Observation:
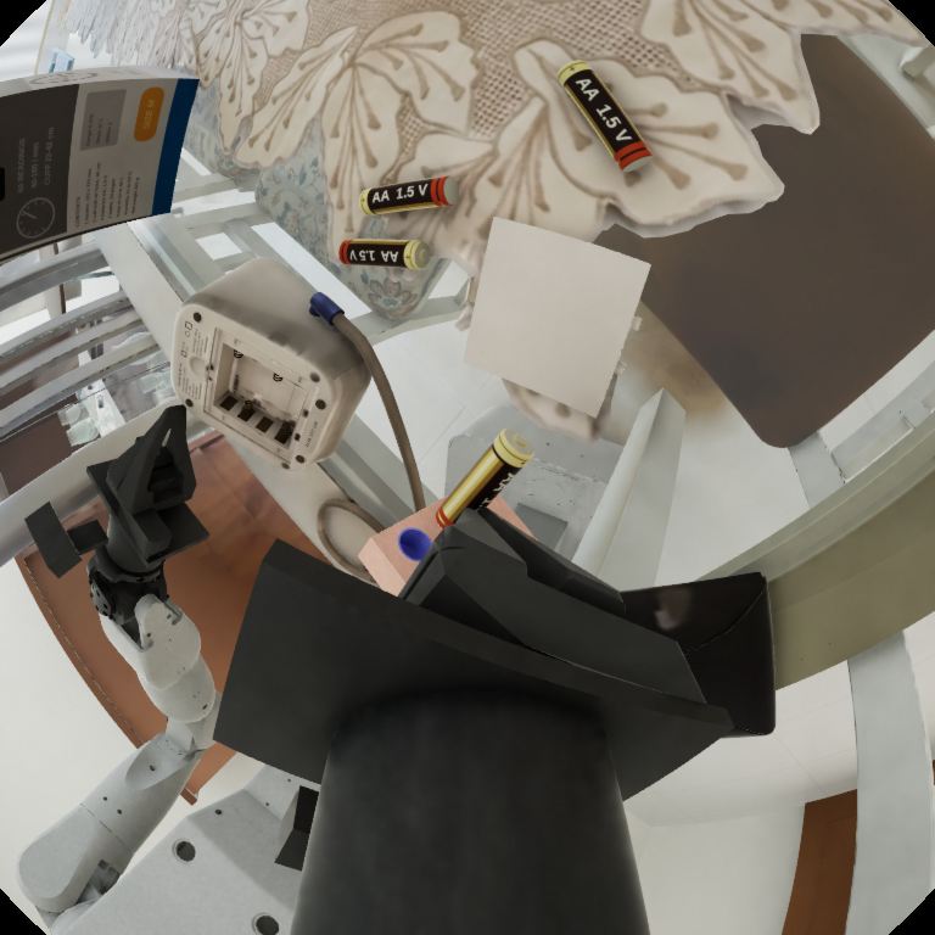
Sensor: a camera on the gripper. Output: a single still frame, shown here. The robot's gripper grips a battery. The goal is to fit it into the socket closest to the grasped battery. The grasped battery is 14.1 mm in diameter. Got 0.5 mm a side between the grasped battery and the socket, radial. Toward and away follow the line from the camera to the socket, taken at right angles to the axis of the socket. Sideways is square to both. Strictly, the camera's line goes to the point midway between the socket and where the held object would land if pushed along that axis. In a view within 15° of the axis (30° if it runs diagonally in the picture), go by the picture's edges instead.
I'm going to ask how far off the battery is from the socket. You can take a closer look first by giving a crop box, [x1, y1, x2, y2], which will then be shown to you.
[360, 420, 550, 610]
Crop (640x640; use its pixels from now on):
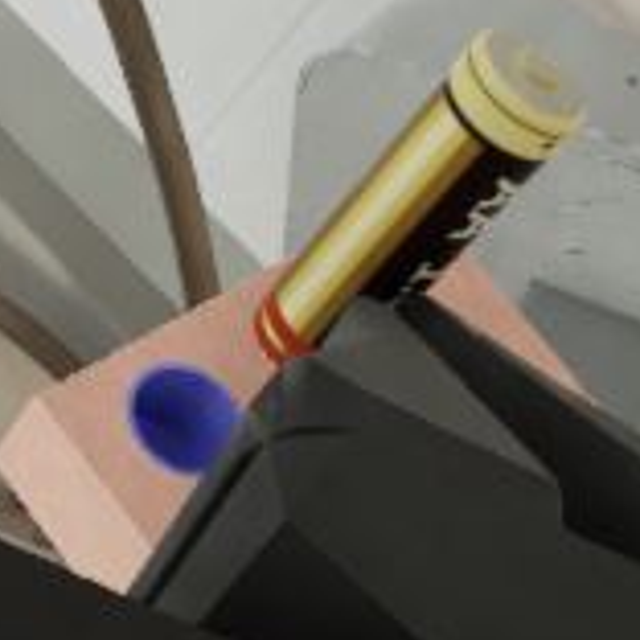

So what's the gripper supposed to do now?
Tilt the battery's rear end 7 degrees toward the camera, pivoting on its leading end. Move the battery 4.1 mm left and 3.9 mm toward the camera. Then push it straight in.
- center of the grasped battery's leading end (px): [300, 342]
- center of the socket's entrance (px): [186, 419]
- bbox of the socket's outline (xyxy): [132, 368, 238, 470]
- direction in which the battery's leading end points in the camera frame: [-0.53, 0.65, 0.55]
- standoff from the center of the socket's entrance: 22.0 mm
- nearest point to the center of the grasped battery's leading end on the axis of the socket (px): [259, 337]
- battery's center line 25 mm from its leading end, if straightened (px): [404, 231]
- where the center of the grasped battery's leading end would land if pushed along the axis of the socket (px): [224, 423]
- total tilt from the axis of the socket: 7 degrees
